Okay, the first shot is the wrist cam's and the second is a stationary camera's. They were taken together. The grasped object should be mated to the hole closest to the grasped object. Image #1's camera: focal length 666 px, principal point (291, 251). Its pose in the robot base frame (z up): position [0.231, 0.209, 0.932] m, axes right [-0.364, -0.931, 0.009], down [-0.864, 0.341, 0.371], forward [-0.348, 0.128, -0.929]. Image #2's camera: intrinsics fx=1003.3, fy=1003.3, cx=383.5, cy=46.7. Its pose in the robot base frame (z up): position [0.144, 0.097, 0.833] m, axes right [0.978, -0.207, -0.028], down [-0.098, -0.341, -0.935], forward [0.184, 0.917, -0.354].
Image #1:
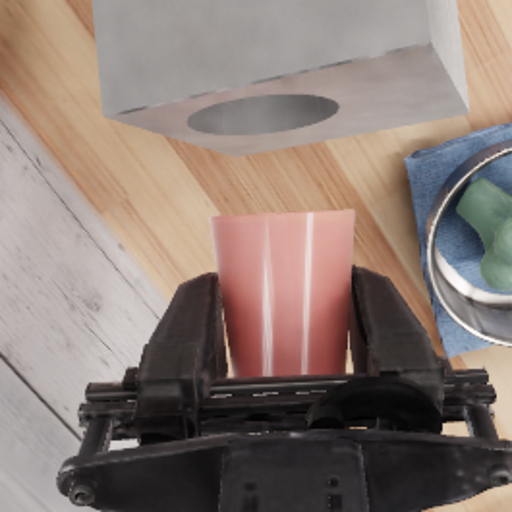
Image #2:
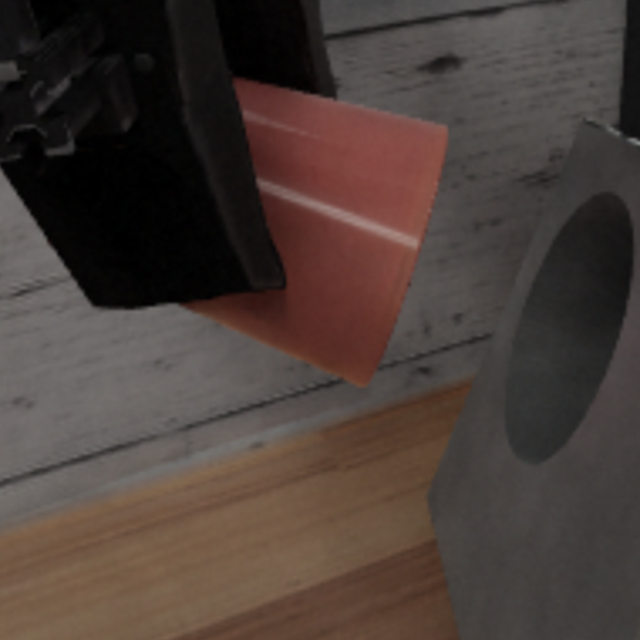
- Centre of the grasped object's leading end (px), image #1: (282, 212)
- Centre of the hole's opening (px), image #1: (263, 116)
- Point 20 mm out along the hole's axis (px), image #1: (270, 182)
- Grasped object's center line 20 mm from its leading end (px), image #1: (285, 280)
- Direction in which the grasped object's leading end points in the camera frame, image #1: [-0.05, -1.00, -0.05]
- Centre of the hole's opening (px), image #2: (564, 322)
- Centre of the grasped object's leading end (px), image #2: (405, 253)
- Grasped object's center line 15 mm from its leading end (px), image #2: (316, 223)
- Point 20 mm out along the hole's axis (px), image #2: (453, 280)
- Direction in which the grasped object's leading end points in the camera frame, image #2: [0.95, 0.32, 0.00]
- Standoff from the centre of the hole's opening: 30 mm
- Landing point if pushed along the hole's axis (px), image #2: (574, 318)
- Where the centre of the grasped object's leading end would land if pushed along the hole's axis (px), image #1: (271, 113)

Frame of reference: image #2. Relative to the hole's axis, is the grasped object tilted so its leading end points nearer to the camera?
Yes

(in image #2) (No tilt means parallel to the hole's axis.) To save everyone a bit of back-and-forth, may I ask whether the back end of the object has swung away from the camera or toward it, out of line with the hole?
Away

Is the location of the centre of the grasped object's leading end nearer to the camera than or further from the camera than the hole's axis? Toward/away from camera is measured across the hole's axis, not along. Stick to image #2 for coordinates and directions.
Nearer

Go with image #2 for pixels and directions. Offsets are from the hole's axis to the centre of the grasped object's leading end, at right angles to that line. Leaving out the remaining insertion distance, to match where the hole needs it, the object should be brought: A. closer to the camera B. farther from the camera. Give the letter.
B

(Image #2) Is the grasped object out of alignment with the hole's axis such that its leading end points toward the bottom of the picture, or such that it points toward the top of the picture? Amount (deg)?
Up, 3 degrees

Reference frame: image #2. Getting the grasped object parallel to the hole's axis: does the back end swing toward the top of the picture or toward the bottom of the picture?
Up

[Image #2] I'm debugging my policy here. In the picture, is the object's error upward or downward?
Upward

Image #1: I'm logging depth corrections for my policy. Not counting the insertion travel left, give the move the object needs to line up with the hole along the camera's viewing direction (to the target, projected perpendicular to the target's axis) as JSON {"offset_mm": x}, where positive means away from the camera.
{"offset_mm": 3}

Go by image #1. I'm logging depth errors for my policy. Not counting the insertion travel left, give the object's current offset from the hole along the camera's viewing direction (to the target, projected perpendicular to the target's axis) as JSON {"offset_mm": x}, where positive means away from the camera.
{"offset_mm": -3}
